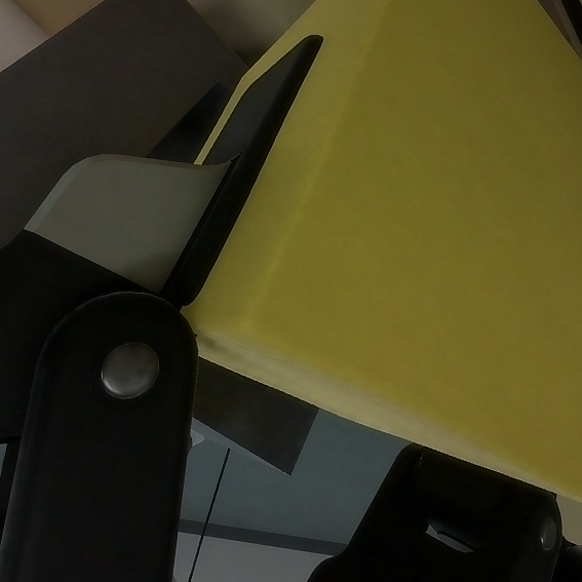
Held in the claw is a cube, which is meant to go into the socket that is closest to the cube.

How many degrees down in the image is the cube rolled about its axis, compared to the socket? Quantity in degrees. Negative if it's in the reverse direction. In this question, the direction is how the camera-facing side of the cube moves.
9
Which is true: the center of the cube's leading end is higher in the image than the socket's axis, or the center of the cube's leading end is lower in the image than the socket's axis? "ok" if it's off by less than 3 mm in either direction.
lower
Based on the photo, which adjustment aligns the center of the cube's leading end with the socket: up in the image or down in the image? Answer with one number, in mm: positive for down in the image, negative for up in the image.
-7.8
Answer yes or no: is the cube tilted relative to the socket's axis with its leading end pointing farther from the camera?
yes
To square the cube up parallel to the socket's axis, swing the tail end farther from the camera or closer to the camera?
farther
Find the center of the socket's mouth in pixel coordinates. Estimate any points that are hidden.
(240, 230)
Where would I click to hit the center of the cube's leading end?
(290, 247)
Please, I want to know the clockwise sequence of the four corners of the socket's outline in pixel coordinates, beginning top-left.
(218, 79), (352, 219), (264, 393), (56, 249)
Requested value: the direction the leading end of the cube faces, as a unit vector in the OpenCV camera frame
[-0.56, 0.15, 0.81]
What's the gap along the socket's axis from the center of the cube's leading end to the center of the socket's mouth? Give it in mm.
20.1 mm
